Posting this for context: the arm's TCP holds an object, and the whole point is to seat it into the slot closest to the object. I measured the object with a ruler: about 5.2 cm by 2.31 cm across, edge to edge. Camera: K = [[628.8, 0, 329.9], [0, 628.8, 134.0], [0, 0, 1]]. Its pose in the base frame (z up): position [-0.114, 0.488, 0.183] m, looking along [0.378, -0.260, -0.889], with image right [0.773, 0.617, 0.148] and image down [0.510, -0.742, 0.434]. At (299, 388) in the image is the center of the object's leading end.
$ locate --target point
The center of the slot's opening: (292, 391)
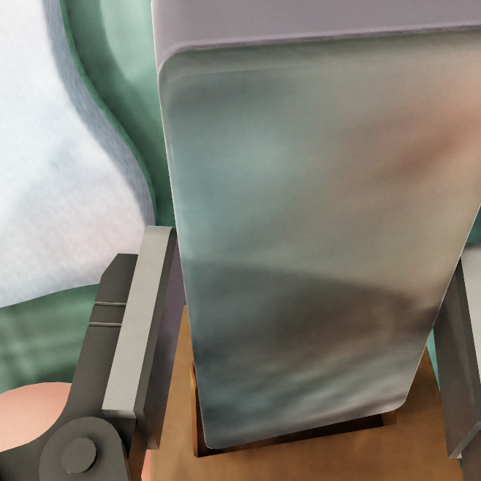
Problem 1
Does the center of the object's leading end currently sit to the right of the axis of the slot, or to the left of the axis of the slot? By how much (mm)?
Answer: 1.8 mm right

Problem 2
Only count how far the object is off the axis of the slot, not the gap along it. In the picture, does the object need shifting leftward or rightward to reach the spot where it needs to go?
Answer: It needs shifting leftward.

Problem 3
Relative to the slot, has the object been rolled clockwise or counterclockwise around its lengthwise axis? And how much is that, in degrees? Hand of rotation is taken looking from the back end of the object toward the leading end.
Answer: 3° counterclockwise
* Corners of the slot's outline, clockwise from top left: (189, 361), (377, 334), (398, 423), (193, 458)
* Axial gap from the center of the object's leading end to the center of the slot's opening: 2.8 mm
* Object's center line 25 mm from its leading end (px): (304, 343)
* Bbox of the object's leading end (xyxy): [200, 333, 400, 453]

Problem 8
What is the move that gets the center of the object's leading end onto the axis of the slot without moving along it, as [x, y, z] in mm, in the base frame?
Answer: [-1.5, -1.0, -0.3]

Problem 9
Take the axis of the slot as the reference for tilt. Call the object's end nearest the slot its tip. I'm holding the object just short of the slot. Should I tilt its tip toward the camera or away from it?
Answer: Away from the camera.
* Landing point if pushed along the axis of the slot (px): (298, 392)
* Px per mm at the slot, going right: 3.7

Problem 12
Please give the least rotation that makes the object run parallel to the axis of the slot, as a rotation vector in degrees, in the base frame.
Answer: [4, 3, 1]
